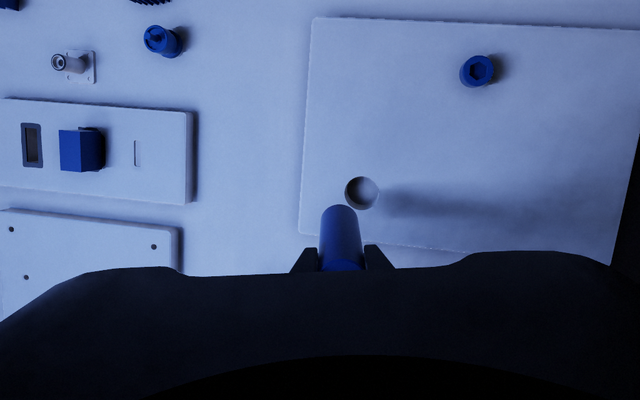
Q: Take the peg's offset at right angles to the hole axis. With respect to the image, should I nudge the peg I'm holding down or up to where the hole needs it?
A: up
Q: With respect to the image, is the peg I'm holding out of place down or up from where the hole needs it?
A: down
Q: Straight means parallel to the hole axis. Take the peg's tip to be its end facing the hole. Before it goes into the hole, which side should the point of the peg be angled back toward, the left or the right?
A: It should be angled back toward the right.
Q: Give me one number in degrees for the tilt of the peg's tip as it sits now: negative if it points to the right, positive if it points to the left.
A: +7°
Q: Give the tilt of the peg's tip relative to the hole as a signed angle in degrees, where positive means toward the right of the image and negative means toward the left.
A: -7°
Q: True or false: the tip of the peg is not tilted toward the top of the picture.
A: False
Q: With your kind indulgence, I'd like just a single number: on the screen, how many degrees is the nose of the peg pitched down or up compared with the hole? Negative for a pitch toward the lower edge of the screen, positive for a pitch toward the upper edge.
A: +9°
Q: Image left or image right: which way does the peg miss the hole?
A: Image left
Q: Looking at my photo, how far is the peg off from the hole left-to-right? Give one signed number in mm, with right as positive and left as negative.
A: -7.9 mm
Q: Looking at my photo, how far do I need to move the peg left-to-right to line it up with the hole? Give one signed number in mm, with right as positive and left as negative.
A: +7.9 mm
